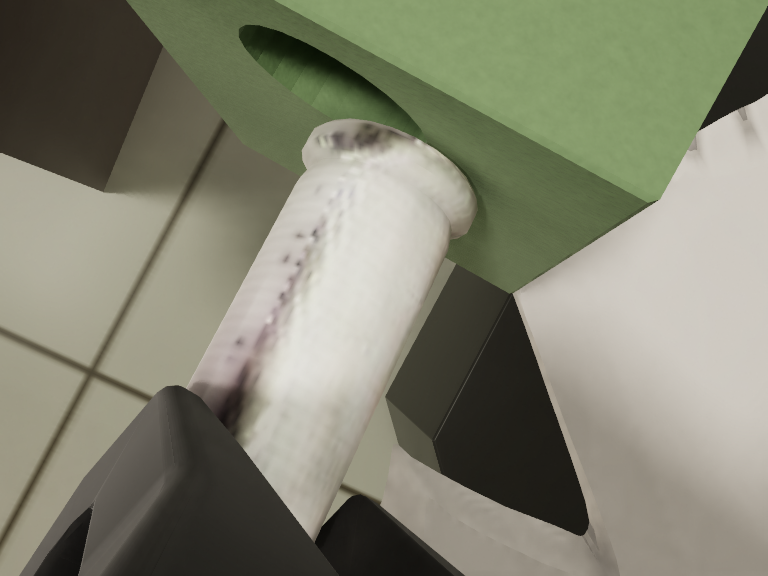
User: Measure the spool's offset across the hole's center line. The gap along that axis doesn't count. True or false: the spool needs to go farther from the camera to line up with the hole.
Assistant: False
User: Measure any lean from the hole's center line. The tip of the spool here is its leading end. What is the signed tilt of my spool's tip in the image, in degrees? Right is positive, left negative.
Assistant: -3°
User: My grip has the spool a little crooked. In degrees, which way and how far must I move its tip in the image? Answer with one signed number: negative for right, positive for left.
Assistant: -3°
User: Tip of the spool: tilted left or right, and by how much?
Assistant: Left by 3°
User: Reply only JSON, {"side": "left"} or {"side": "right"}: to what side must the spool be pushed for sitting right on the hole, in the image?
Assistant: {"side": "left"}
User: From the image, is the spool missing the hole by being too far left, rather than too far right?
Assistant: No
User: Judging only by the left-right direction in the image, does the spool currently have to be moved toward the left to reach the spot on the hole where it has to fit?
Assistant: Yes
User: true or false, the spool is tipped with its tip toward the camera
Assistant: false
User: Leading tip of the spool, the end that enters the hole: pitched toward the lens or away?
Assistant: Away
